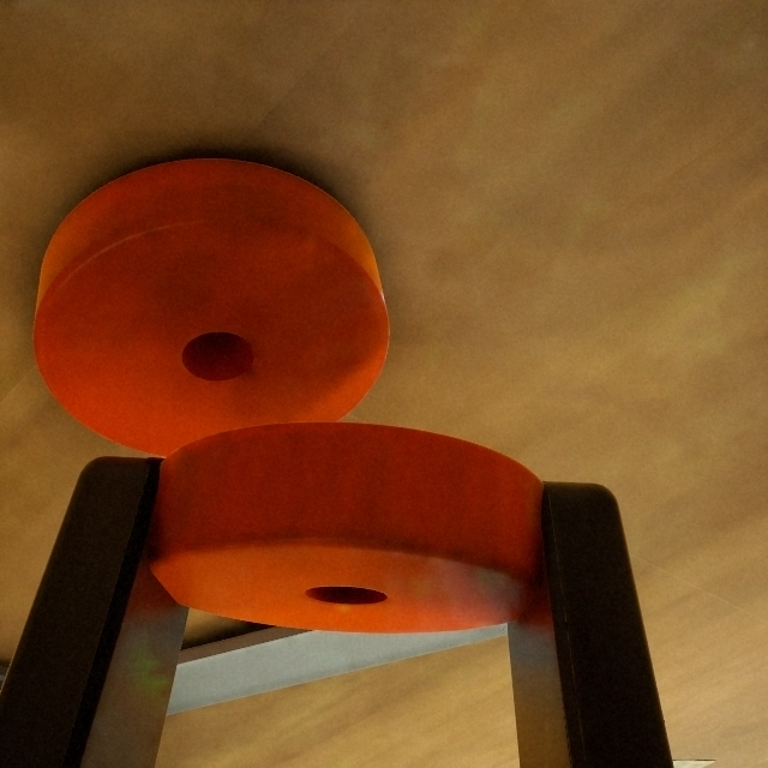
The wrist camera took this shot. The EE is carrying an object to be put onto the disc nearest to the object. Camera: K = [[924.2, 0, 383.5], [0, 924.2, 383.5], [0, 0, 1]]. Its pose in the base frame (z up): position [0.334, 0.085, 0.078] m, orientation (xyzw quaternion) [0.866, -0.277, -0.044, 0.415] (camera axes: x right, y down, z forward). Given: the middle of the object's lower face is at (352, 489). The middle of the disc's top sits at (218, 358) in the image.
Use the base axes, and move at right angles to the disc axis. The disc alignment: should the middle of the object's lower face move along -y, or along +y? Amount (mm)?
+y, 7.4 mm

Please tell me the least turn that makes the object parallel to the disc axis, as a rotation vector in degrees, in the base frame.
[-8, 18, 0]

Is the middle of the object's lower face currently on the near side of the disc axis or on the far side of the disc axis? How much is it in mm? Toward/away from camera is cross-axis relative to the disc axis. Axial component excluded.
far side, 1.3 mm

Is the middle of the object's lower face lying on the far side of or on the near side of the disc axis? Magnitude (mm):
far side, 1.3 mm

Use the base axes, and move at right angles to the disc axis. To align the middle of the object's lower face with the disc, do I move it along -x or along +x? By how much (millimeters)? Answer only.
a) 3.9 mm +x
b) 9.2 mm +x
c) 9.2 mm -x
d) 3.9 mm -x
c

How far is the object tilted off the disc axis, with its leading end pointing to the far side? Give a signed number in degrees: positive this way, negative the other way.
-17

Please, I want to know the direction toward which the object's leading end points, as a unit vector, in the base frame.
[0.31, 0.14, -0.94]

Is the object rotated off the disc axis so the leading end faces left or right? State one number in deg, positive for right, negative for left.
11

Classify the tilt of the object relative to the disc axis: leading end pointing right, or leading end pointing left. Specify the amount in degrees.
right, 11 degrees

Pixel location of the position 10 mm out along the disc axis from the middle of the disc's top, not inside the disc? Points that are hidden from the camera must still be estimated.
(222, 432)

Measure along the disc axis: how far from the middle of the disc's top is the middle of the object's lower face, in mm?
17.5 mm

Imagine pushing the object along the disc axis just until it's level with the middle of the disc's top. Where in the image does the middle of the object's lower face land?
(331, 355)

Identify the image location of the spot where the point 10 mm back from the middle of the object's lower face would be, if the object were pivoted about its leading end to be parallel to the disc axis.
(368, 583)

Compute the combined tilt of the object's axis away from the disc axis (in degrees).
20 degrees
